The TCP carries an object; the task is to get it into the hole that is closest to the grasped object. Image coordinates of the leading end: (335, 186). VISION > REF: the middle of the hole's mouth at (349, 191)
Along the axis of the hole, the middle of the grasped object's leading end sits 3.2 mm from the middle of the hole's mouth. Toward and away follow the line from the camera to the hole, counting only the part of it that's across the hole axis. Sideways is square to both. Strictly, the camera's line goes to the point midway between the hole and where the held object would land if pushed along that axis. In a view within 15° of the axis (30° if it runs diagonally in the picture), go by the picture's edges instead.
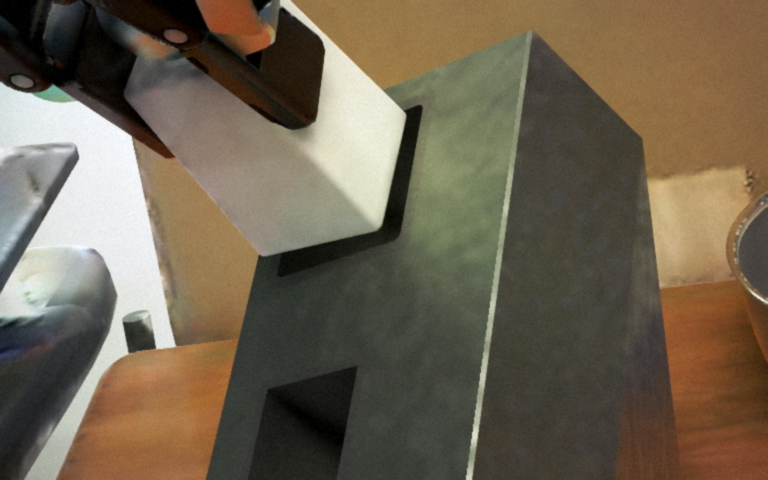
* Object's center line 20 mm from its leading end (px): (286, 134)
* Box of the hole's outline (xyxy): [275, 102, 423, 279]
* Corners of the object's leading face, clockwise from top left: (291, 145), (409, 113), (382, 231), (260, 259)
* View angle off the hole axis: 56°
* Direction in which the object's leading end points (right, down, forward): [0.53, 0.56, 0.63]
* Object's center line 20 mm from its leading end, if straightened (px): (277, 141)
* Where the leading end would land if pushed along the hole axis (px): (343, 193)

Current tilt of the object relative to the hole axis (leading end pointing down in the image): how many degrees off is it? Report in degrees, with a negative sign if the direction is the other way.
7

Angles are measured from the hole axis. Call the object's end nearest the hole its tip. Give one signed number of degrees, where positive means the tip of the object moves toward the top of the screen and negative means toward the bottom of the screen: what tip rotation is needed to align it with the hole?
7

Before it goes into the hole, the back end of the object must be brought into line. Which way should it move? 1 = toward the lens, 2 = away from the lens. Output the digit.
2

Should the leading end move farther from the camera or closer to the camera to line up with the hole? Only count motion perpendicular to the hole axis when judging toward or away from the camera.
Closer

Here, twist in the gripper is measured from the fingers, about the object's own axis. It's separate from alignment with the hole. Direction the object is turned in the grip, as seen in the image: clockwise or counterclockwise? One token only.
counterclockwise

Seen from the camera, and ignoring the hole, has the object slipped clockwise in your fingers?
No
